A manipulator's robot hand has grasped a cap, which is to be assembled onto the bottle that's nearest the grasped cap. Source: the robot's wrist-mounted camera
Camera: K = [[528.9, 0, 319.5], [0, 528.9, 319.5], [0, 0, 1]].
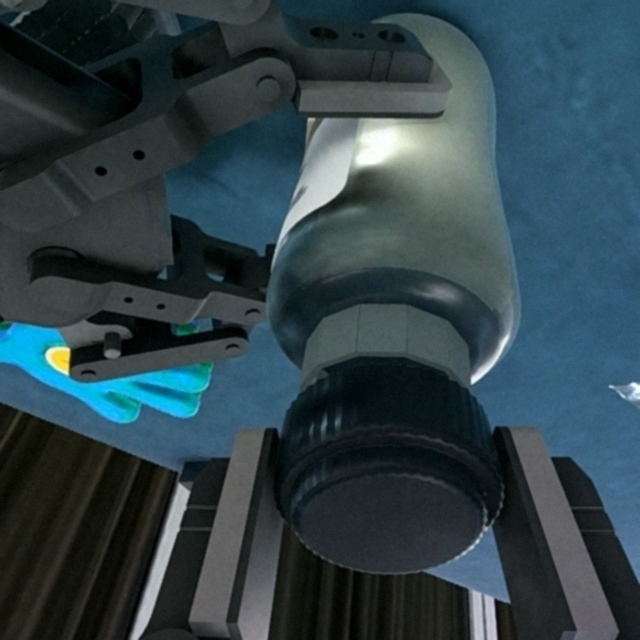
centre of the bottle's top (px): (384,402)
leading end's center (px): (383,437)
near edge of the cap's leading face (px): (385,360)
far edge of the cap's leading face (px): (382,497)
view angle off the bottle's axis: 58.5°
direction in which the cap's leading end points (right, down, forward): [0.05, -0.61, 0.79]
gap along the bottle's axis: 7.2 mm
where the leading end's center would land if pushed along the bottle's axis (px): (384,406)
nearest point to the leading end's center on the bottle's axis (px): (383,433)
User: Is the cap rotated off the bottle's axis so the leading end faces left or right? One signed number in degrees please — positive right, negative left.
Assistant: -4.9
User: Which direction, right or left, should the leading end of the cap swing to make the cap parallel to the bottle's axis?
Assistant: right
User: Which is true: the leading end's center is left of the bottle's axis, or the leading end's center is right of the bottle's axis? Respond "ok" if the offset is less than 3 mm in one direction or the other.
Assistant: ok
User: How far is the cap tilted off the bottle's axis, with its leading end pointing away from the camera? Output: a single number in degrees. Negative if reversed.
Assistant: 12.3
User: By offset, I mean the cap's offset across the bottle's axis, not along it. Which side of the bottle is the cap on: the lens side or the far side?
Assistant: the far side
